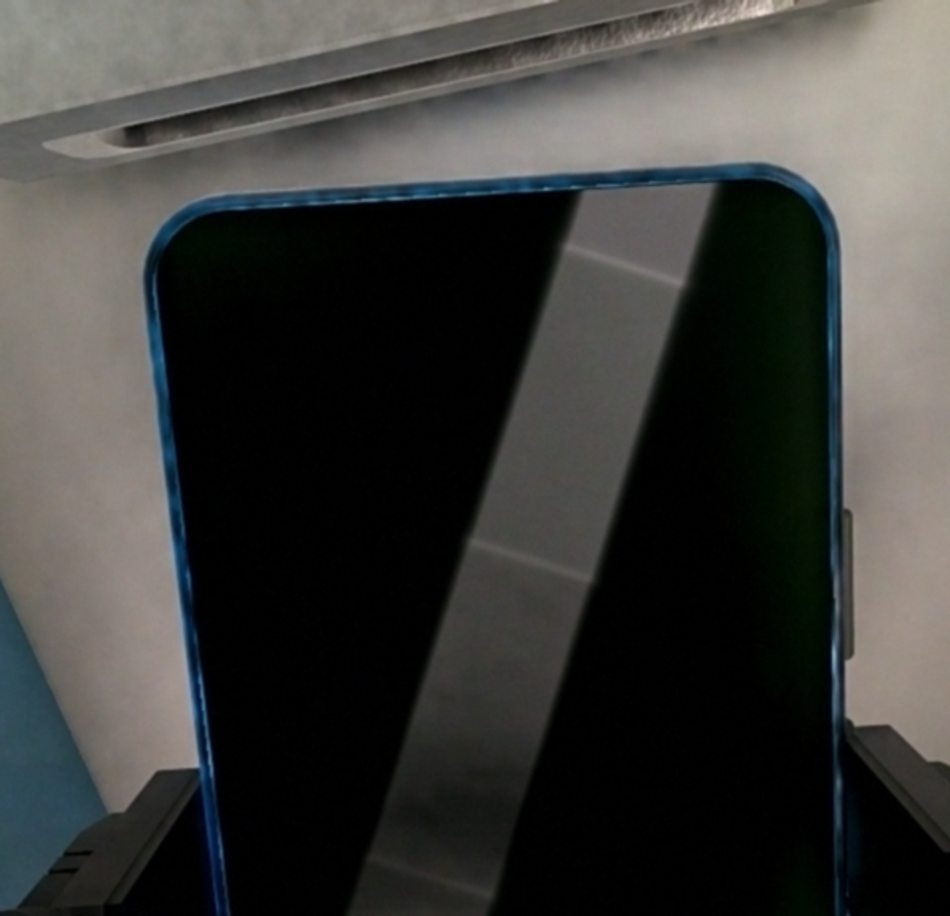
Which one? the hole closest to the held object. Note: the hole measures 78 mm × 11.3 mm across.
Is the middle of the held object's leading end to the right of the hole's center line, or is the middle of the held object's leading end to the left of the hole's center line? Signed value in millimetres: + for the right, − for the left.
2.1
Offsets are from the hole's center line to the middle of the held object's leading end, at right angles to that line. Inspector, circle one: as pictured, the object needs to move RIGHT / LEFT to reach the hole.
Left
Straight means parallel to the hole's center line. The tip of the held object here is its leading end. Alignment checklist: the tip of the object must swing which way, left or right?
left
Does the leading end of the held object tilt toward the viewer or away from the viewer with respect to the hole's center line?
toward
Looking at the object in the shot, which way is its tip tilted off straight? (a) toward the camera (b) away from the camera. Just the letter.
a
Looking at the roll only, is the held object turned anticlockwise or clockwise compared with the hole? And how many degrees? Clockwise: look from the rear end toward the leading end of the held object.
clockwise, 5 degrees
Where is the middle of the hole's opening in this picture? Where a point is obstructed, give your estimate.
[444, 70]
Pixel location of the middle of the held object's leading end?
[483, 177]
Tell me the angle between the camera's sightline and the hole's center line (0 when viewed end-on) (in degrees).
76 degrees
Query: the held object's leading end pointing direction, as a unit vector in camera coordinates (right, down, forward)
[-0.06, -0.98, -0.16]
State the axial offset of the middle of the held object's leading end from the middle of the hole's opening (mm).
12.0 mm
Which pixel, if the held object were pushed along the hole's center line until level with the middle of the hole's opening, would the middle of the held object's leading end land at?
[462, 66]
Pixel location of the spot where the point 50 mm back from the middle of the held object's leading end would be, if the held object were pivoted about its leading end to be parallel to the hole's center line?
[563, 617]
